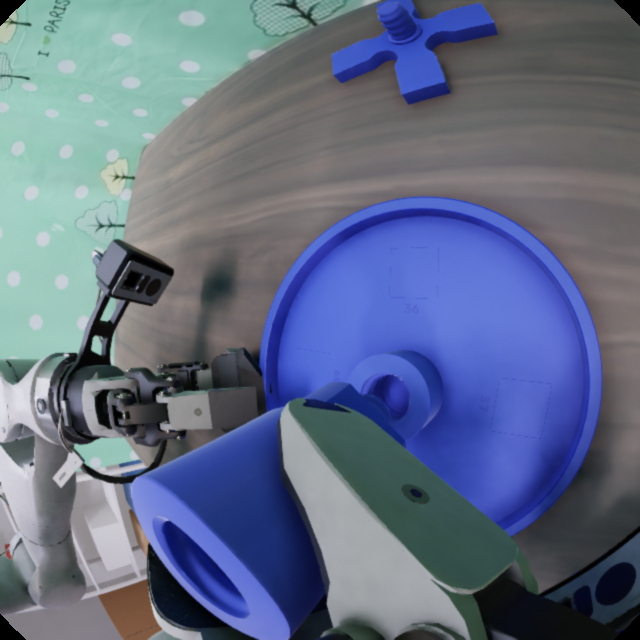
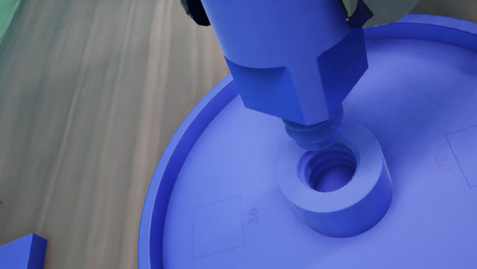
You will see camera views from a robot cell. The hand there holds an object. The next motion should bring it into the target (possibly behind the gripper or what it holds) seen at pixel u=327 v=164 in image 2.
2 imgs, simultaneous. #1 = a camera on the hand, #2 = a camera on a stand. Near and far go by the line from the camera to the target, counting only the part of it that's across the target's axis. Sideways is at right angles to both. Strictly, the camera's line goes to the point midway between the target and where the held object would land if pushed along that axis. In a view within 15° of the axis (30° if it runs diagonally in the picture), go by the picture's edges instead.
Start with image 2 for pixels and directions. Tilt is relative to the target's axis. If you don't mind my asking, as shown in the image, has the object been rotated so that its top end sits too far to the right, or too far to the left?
Its top end sits 8° too far to the right.
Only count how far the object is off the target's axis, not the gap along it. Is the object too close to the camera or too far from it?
Too far
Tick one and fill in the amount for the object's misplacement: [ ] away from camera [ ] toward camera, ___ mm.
Away from camera, 1.5 mm
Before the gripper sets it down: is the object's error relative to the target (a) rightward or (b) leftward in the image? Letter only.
a
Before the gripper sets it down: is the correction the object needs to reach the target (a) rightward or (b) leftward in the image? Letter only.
b
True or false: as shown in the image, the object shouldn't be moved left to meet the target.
False
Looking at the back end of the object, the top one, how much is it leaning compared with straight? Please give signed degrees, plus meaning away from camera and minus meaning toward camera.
+7°
